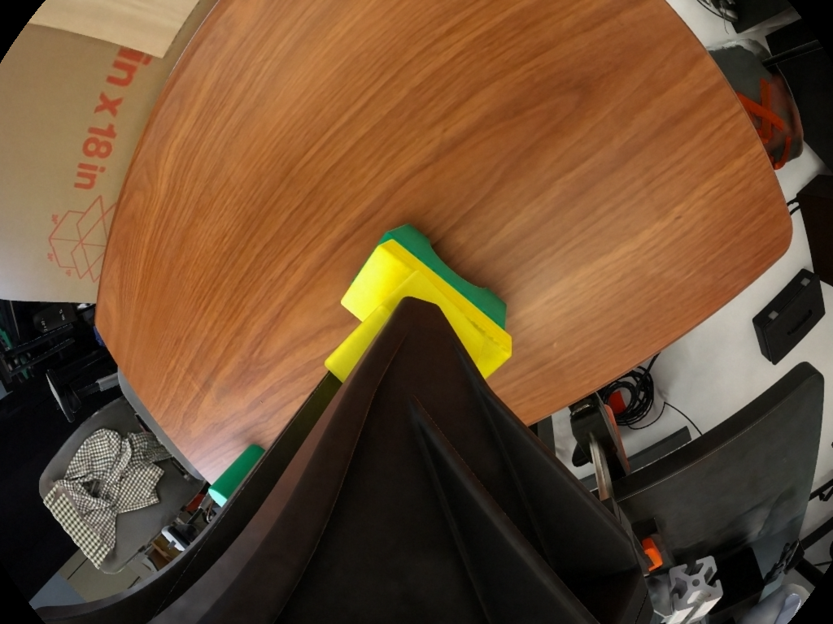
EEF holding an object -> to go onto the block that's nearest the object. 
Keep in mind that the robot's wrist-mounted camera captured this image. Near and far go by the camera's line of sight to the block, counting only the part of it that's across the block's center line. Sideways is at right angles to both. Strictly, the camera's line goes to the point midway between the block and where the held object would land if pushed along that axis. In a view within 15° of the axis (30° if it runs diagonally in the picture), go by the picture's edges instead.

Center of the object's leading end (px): (422, 328)
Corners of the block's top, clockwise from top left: (378, 243), (513, 355), (460, 402), (337, 303)
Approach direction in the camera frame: [0.27, -0.36, 0.89]
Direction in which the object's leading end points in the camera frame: [0.32, -0.42, 0.85]
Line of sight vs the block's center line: 28.5 deg
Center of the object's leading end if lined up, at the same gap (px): (415, 339)
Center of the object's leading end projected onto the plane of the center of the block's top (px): (428, 319)

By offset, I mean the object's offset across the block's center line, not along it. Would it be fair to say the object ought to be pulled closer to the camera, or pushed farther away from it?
pushed

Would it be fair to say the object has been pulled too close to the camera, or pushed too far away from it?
pulled

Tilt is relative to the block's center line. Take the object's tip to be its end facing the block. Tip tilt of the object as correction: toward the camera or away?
As correction, the tip should be tilted 5.2° away from the camera.

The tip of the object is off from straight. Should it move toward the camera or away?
away

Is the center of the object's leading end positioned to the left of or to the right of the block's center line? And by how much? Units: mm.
0.2 mm right

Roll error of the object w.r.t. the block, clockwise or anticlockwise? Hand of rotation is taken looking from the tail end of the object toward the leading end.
Clockwise

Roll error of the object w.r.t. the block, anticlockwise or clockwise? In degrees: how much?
7.1 deg clockwise
